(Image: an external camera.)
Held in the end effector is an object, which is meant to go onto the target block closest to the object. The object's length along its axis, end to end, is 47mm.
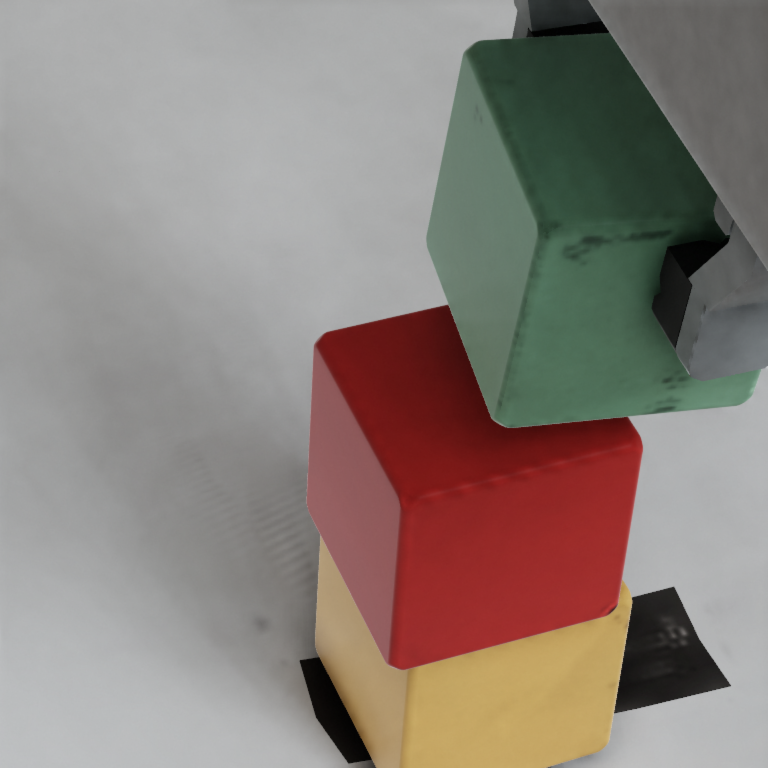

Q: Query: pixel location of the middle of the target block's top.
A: (476, 385)
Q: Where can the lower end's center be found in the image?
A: (584, 324)
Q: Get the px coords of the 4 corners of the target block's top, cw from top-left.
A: (310, 331), (543, 278), (648, 441), (404, 502)
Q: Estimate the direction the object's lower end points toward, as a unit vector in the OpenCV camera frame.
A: [-0.14, 0.69, 0.71]
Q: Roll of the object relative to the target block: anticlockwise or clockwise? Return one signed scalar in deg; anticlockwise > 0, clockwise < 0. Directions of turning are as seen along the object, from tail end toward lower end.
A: -7
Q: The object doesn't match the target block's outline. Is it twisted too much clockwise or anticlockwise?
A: clockwise
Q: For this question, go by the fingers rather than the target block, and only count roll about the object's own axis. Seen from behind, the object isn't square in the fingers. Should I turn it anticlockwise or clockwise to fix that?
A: anticlockwise
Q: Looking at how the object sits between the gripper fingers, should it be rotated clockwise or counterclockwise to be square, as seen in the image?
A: Counterclockwise
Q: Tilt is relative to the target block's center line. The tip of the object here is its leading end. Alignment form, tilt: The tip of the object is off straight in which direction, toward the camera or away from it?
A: The tip is off straight by 2° away from the camera.
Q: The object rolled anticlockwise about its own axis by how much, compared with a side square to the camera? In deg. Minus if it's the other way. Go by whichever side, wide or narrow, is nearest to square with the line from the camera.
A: 28
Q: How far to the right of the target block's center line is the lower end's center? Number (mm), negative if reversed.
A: 17.7
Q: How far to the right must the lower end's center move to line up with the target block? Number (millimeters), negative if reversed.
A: -17.7
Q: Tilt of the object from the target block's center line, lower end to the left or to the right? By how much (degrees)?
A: 5° left
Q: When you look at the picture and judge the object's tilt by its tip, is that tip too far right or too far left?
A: The tip is too far left.
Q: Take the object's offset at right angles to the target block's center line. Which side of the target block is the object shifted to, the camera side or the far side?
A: The camera side, 2.5 mm.
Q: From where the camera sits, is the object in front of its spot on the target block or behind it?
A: in front
